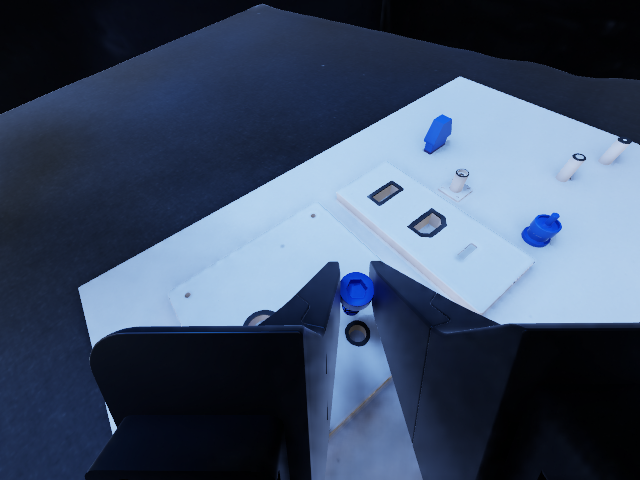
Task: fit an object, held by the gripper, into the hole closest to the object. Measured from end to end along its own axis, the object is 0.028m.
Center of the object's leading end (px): (351, 306)
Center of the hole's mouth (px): (357, 333)
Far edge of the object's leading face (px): (351, 297)
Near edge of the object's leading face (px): (350, 315)
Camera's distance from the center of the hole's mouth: 14.7 cm
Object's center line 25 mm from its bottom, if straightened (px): (351, 281)

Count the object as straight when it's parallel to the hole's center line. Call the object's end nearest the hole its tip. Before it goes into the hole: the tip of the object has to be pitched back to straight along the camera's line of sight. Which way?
Toward the lens

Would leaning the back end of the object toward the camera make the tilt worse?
Yes

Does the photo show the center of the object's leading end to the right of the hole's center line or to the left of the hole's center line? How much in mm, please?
Left, 4 mm

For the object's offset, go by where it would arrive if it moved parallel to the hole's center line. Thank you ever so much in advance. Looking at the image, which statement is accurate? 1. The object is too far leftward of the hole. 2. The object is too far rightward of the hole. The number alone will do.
1

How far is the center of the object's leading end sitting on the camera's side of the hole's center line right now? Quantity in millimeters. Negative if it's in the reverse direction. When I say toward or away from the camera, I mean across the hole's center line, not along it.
-5

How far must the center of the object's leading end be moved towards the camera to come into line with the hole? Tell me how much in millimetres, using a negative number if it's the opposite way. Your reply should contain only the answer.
5

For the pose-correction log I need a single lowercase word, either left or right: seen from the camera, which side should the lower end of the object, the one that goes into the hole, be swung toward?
right
